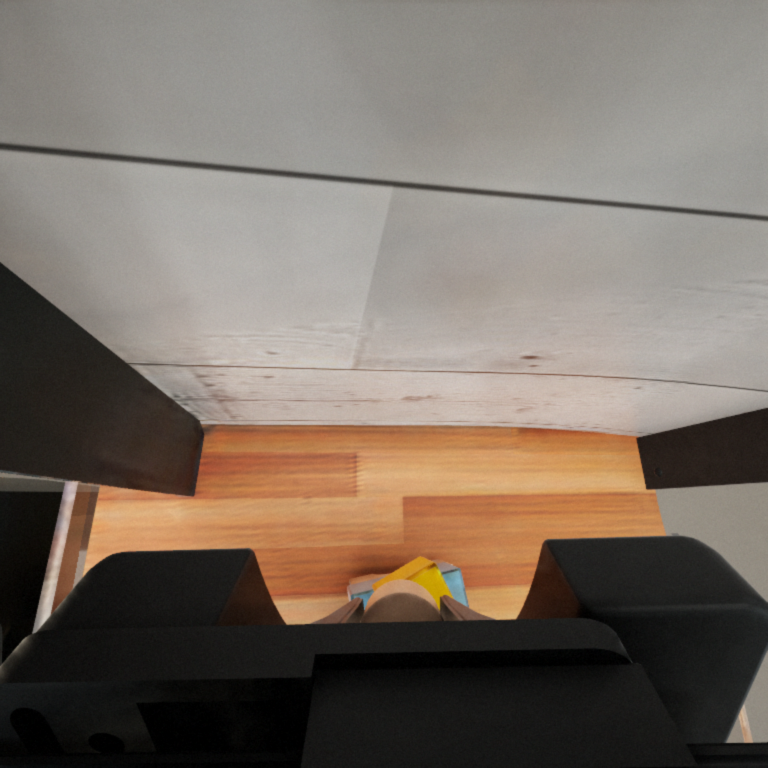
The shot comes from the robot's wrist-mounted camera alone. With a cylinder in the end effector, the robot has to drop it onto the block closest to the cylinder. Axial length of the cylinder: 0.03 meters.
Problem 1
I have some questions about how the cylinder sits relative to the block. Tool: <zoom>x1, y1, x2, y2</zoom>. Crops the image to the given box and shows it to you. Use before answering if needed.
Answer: <zoom>260, 480, 520, 740</zoom>
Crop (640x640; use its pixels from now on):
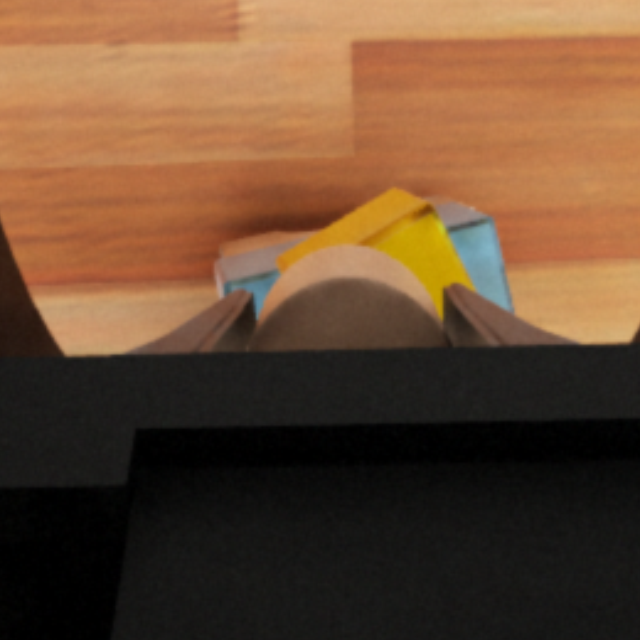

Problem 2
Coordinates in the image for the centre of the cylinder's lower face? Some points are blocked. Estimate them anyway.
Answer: (349, 348)

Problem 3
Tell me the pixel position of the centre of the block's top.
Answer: (401, 319)

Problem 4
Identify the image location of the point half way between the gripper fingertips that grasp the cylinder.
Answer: (341, 312)

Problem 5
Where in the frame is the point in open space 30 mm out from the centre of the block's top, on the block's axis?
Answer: (449, 363)

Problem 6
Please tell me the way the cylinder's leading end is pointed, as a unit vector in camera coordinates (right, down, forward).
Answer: [0.04, 0.31, 0.95]

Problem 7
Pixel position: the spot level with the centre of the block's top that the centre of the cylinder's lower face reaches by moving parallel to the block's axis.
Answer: (317, 307)

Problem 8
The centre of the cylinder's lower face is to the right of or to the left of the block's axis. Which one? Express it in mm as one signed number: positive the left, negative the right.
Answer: 15.5

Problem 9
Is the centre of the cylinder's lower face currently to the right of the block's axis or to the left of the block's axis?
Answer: left

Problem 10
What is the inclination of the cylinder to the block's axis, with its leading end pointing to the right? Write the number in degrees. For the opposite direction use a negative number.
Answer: 11

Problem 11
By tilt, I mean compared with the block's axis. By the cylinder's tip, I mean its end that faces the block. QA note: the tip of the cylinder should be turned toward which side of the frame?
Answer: Left

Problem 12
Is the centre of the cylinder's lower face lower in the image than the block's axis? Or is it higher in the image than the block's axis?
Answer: higher

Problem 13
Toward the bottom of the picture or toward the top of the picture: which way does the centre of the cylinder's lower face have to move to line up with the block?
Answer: down

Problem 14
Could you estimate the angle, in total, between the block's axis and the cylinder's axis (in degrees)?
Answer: 11
